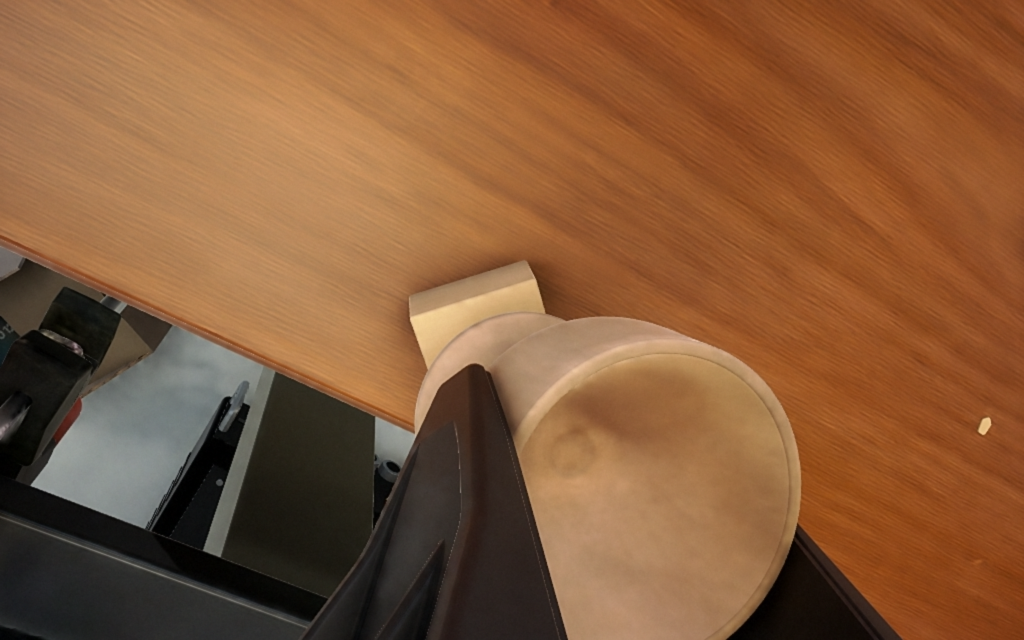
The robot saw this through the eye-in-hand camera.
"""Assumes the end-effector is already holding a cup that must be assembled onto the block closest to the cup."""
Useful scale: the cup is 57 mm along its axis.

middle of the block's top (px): (490, 355)
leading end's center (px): (516, 414)
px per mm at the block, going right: 4.4
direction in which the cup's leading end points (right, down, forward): [-0.32, -0.12, 0.94]
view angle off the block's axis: 24.2°
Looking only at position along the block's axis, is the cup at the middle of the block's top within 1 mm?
no
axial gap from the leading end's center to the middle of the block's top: 25.5 mm
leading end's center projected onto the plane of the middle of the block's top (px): (500, 362)
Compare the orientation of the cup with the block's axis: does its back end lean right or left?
right
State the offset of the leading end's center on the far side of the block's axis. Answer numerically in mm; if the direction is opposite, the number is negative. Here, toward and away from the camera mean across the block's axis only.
2.4
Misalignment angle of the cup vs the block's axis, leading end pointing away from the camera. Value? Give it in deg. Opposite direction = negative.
10.2
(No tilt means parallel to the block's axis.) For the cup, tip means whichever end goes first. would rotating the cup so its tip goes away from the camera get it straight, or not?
no
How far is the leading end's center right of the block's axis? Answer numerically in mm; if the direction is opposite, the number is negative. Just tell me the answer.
1.8
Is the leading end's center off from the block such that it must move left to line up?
yes
